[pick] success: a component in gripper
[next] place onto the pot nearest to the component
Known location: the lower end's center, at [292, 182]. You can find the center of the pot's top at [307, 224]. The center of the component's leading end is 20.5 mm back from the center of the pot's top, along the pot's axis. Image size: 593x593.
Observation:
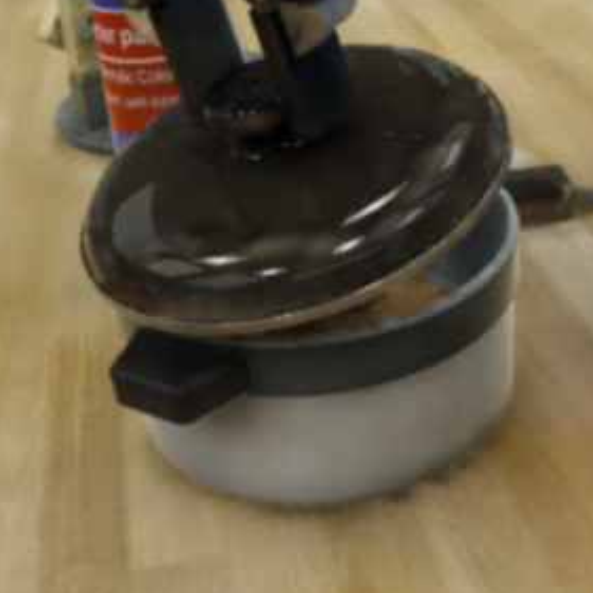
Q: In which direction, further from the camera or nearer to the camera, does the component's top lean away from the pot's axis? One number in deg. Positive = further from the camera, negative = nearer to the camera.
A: -7

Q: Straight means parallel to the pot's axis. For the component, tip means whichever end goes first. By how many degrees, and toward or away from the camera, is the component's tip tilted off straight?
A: 7 degrees, away from the camera.

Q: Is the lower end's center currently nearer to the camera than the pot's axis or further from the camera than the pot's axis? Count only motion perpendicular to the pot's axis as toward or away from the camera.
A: nearer

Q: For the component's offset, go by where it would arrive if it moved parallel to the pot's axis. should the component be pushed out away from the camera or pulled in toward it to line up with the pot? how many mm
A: pushed out away from the camera, 13.7 mm

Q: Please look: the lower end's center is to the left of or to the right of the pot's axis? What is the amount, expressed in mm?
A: 3.0 mm left

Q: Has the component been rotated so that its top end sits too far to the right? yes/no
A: no

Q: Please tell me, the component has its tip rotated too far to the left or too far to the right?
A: Too far to the right.
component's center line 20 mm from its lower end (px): [270, 122]
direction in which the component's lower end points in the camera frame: [0.24, 0.82, 0.52]
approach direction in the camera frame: [0.06, 0.92, 0.40]
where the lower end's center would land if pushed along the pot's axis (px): [300, 246]
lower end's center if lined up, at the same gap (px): [300, 161]
